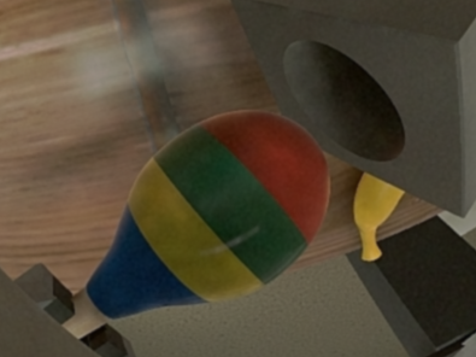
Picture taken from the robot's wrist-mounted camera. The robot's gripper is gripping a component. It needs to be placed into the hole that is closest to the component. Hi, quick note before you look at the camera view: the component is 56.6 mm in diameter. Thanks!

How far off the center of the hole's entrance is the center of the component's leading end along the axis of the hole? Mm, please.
19 mm

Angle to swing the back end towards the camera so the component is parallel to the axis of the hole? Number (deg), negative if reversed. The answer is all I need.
+4.6

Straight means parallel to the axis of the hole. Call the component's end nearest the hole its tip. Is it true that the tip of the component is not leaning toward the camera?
No

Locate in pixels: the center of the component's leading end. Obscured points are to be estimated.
[308, 135]

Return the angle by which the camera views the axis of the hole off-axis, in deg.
62.8

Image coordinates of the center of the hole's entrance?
[339, 105]

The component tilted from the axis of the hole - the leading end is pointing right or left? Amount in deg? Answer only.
1.1 deg right

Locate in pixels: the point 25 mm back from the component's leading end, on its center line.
[254, 183]

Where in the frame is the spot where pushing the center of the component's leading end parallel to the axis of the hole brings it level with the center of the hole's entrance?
[342, 102]

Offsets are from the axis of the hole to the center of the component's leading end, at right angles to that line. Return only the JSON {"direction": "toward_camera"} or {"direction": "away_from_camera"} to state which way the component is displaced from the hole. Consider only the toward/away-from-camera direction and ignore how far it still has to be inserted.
{"direction": "toward_camera"}

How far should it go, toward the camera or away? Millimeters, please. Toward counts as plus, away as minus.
-4 mm
